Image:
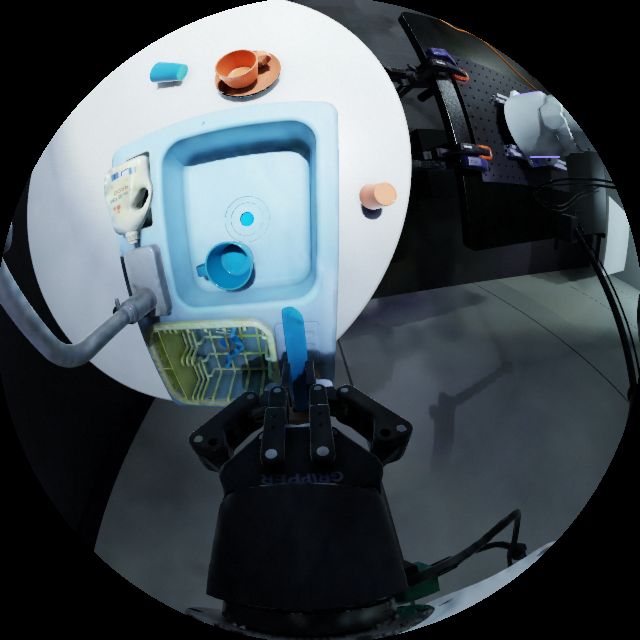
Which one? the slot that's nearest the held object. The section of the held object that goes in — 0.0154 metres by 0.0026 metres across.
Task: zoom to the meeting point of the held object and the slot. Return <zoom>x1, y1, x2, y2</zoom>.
<zoom>240, 360, 340, 460</zoom>
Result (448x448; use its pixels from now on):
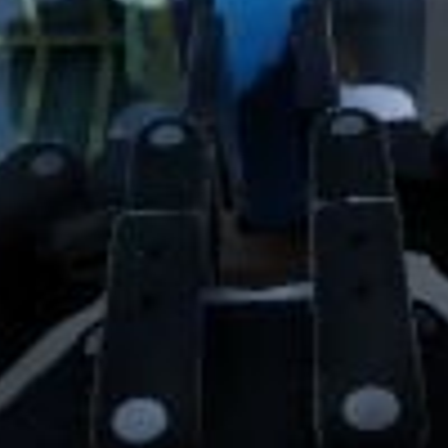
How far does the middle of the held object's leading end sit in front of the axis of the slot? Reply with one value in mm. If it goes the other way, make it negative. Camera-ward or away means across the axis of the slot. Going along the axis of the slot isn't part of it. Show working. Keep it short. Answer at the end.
Leading end at (281, 225), slot at (280, 220)
Gap along the axis ≈ 2.8 mm
Pushed straight in, it lands at (282, 233)
Its miss has a component of 13.4 px toward the viewer
Scale that way ≈ 3.37 px/mm
Offset = 13.4 / 3.37 = 4.0 mm
Answer: +4.0
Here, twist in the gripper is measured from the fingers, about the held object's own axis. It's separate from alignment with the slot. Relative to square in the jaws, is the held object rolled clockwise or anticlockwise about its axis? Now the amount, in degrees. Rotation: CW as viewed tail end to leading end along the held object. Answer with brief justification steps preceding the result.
Across its leading end, its midline runs from (257, 232) to (304, 218)
Square in the fingers, that would run from (255, 227) to (306, 223)
So it's rolled about 19° anticlockwise
Answer: 19° anticlockwise
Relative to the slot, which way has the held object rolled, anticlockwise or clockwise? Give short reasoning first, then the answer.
Across its leading end, its midline runs from (257, 232) to (304, 218)
Matched to the slot, that would run from (255, 227) to (306, 224)
So it's rolled about 19° anticlockwise
Answer: Anticlockwise
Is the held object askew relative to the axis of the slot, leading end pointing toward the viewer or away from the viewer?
Toward
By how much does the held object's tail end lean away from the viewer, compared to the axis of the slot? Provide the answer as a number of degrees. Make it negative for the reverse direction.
+9
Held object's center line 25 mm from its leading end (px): (268, 135)
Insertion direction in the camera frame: [0.05, 0.89, 0.46]
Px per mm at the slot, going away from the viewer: 3.3
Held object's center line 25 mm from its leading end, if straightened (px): (268, 148)
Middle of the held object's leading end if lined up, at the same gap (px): (278, 212)
